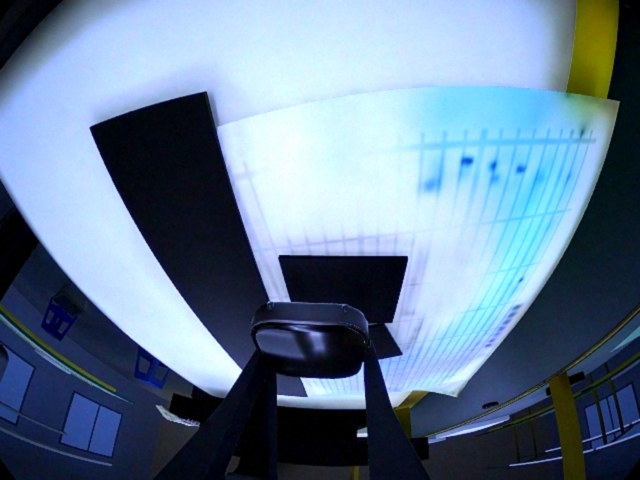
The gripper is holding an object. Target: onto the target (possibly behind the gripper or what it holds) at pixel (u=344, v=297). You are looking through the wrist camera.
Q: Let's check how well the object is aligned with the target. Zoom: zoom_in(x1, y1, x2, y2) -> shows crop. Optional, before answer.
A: zoom_in(140, 160, 460, 480)
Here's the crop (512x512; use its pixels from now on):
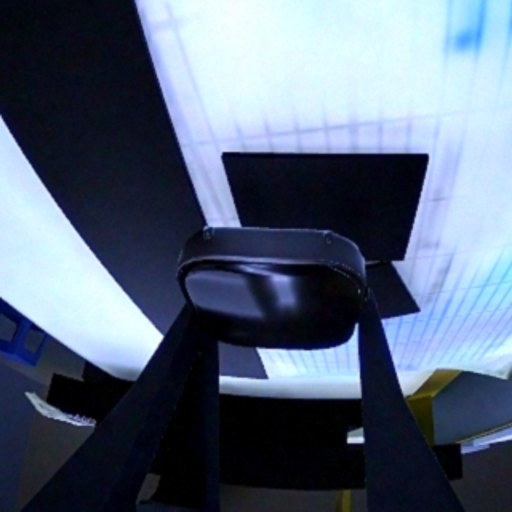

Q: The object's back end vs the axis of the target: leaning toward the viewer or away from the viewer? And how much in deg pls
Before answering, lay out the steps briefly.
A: If it were straight, the object would be seen about 64° from end-on
It's seen about 61° from end-on
Its back end leans 64 - 61 = 3° toward the viewer, so its leading end points away from the viewer
Answer: Toward, 3°

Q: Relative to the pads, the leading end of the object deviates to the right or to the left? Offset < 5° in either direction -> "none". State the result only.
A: none

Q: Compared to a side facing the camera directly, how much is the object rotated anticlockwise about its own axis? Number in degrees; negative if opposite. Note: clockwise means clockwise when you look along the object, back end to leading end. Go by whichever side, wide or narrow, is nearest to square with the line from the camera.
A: 5

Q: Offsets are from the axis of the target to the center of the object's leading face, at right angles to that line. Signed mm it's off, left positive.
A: 13.1 mm

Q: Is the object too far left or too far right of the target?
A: left

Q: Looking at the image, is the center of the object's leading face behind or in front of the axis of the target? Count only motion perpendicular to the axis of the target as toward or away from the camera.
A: In front

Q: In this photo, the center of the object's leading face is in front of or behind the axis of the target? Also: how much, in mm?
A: In front, 5.2 mm

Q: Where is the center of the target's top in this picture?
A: (327, 219)

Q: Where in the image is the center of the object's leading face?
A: (275, 274)

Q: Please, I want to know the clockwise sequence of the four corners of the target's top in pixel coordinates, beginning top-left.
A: (219, 156), (437, 157), (403, 261), (246, 260)

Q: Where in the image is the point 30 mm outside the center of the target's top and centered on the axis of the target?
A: (326, 316)

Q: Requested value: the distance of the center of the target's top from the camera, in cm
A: 12.4 cm

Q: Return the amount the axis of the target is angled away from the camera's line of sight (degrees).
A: 56°

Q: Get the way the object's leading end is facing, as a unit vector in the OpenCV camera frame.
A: [0.06, -0.65, 0.75]

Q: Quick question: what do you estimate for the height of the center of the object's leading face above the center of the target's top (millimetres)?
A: 21.1 mm

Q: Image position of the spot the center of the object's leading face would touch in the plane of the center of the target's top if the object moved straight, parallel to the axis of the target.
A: (281, 207)
